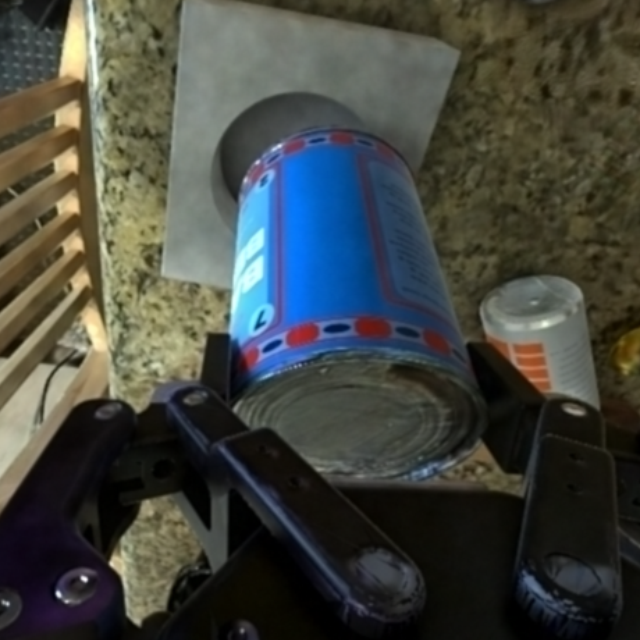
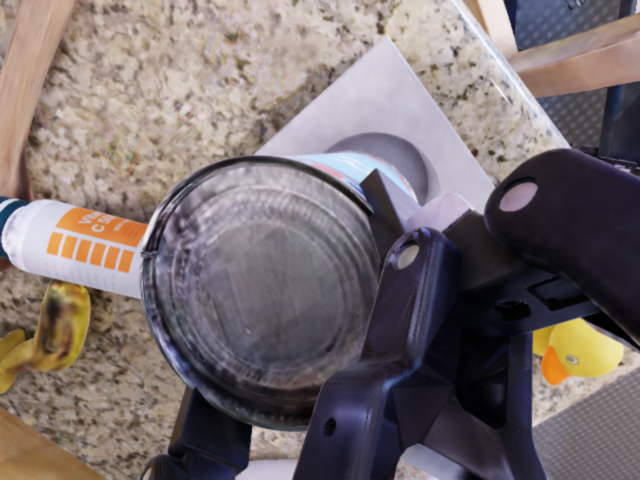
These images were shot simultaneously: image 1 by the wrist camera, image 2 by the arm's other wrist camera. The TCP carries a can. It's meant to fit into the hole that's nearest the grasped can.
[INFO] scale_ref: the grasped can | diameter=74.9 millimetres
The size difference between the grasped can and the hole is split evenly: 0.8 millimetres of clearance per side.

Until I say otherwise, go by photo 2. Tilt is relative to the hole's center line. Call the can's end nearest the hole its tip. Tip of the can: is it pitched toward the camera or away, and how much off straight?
Away, 9°
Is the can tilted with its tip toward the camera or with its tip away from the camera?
It's tilted 9° with its tip away from the camera.
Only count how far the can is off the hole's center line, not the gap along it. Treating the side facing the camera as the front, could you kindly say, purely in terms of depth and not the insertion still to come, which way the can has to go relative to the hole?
Toward the front
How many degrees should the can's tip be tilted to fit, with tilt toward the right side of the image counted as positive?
-11°
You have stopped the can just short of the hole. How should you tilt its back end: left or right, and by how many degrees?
Right, 11°
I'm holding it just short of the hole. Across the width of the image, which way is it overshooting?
To the left.
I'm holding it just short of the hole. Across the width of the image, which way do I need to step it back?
To the right.
